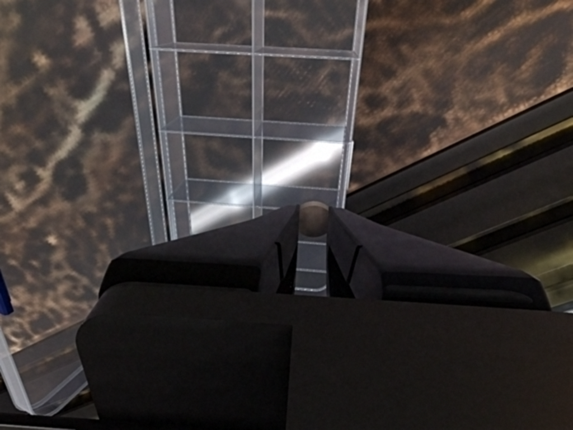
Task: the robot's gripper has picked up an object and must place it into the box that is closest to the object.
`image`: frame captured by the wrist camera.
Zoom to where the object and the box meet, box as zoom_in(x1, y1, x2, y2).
zoom_in(210, 80, 450, 320)
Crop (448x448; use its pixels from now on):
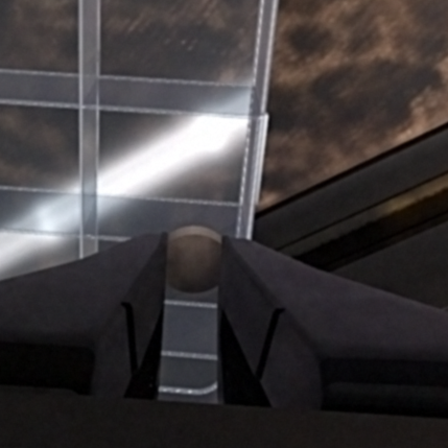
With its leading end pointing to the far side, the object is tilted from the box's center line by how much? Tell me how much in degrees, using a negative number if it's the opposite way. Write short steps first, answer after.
If it were straight, the object would be seen about 28° from end-on
It's seen about 35° from end-on
Its back end leans 35 - 28 = 7° to the far side, so its leading end points to the near side
=> -7
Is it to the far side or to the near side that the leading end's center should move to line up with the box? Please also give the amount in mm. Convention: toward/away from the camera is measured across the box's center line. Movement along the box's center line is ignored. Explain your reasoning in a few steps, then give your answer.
Leading end at x=193, y=252, box at x=166, y=179
Gap along the axis ≈ 11.2 mm
Pushed straight in, it lands at x=195, y=223
Its miss has a component of 40.3 px to the far side
Scale that way ≈ 5.1 px/mm
Offset = 40.3 / 5.1 = 7.9 mm
=> 7.9 mm to the near side
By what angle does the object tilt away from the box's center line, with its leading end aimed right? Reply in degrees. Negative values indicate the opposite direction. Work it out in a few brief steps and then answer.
Leading end at x=193, y=252
10 mm back along its center line: x=194, y=288
If it were straight, that would be at x=191, y=281
The difference has a component of 4.0 px right
At about 6.36 px/mm, that's 4.0 / 6.36 = 0.6 mm
Its back end leans asin(0.6 / 10) = 3° that way, so its leading end points left
=> -3
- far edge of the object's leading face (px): x=189, y=280
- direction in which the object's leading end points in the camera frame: [0.04, -0.57, 0.82]
